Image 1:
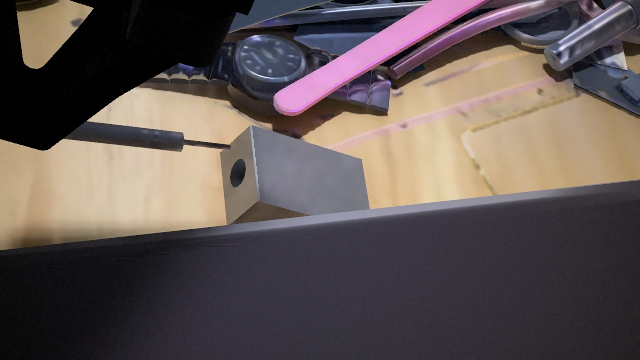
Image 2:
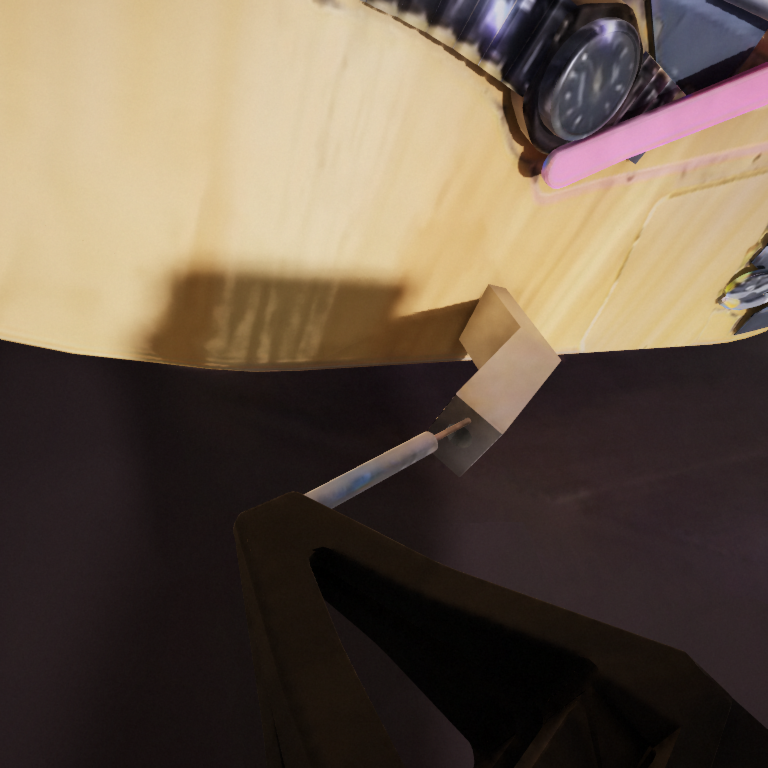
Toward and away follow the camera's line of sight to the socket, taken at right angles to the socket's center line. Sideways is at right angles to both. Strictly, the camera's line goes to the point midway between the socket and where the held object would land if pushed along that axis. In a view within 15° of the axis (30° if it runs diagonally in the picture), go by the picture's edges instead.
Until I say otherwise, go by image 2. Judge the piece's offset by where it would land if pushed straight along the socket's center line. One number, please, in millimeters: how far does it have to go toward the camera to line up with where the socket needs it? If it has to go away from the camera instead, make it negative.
-8.7 mm
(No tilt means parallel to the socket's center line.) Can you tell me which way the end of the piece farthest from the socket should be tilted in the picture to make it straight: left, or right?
Right
